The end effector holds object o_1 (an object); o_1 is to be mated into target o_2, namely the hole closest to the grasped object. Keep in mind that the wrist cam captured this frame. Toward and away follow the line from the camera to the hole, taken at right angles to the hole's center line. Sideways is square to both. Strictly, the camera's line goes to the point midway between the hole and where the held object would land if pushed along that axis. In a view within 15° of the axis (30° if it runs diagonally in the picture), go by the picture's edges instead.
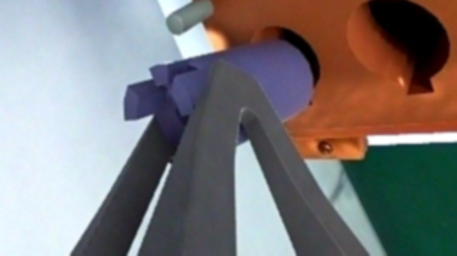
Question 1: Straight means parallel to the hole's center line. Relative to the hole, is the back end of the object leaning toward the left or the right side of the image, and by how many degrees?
Toward the left side, 14 degrees
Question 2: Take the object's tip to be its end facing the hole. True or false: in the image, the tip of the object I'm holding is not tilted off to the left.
True
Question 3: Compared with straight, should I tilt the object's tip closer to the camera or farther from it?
Closer to the camera.
